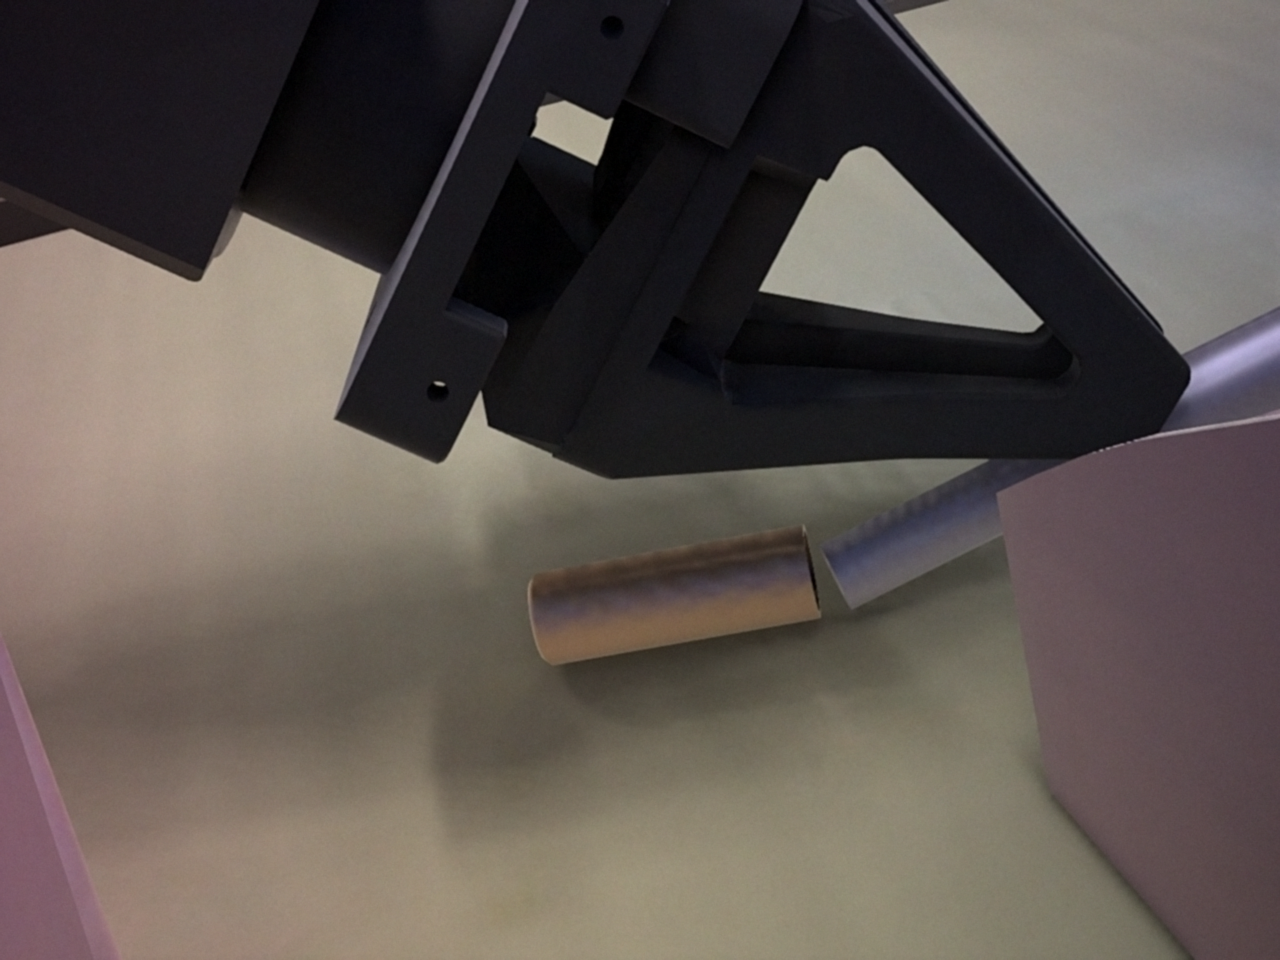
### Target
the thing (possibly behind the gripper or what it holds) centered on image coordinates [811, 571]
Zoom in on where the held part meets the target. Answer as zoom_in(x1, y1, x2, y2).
zoom_in(770, 410, 1090, 730)
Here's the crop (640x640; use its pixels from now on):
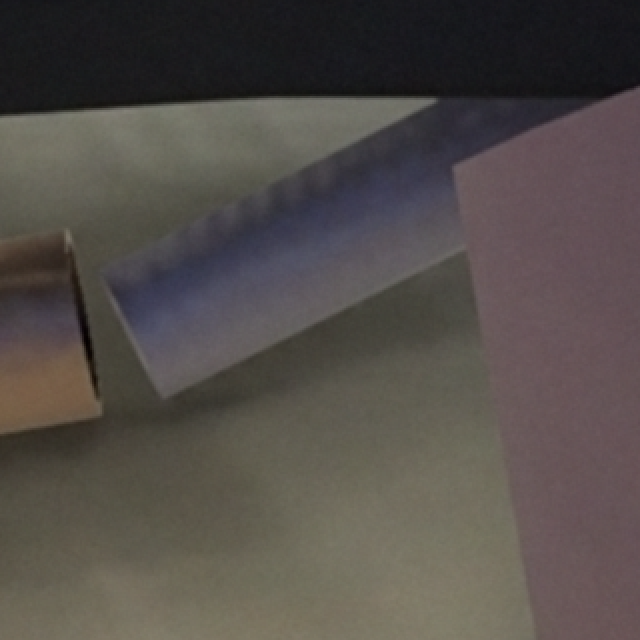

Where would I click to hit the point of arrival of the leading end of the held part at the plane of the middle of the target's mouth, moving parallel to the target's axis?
[88, 342]

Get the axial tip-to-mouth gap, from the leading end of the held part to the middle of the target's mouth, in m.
0.0029

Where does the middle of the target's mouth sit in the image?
[83, 322]

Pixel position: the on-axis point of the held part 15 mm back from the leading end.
[324, 238]

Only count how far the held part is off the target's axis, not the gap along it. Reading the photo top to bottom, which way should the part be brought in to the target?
Toward the top

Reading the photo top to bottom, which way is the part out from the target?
Toward the bottom

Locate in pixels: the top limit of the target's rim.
[68, 240]

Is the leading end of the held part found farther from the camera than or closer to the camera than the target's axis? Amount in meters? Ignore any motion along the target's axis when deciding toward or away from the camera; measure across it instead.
Unclear from this view: probably between 0.0070 m closer and 0.0030 m farther. I'd look again from closer, or from another side.

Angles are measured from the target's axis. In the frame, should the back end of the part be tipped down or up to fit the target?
down

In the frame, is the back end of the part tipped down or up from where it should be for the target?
up

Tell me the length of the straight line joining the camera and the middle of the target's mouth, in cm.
30.2 cm

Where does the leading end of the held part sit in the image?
[129, 334]

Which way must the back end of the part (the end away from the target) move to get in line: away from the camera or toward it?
Toward it

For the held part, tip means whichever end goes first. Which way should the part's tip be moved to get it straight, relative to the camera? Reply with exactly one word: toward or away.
away
